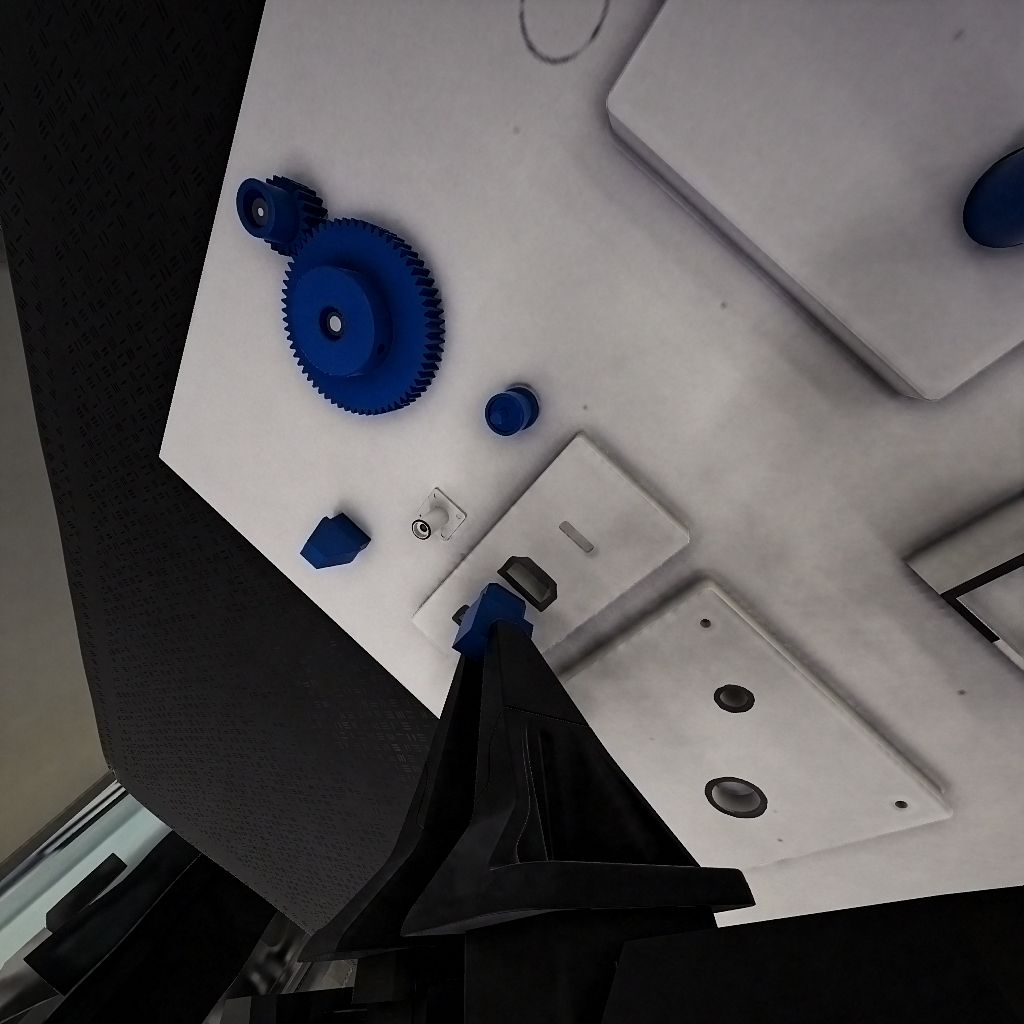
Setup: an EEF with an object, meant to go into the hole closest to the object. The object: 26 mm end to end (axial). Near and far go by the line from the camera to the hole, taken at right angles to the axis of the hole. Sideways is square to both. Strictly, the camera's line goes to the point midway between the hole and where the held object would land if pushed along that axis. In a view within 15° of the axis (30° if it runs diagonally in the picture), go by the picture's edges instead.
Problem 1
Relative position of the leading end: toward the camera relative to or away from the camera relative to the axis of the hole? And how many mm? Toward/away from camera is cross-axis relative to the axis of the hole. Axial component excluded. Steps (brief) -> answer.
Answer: Leading end at (504, 598), hole at (530, 581)
Gap along the axis ≈ 11.9 mm
Pushed straight in, it lands at (515, 581)
Its miss has a component of 8.1 px away from the camera
Scale that way ≈ 2.09 px/mm
Offset = 8.1 / 2.09 = 3.9 mm
Final answer: away, 3.9 mm
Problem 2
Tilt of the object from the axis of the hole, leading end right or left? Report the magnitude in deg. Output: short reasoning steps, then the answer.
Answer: Leading end at (504, 598)
10 mm back along its center line: (499, 617)
If it were straight, that would be at (494, 613)
The difference has a component of 6.3 px right
At about 2.9 px/mm, that's 6.3 / 2.9 = 2.2 mm
Its rear end leans asin(2.2 / 10) = 13° that way, so its leading end points left
Final answer: left, 13°
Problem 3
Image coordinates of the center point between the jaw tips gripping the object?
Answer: (493, 637)
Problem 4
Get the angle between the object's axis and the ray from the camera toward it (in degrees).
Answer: 44°
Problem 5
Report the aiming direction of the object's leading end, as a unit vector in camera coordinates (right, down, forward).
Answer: [0.18, -0.51, 0.84]
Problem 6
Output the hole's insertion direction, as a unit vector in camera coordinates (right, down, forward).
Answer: [0.34, -0.36, 0.87]
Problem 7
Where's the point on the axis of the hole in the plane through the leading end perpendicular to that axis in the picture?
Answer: (520, 598)
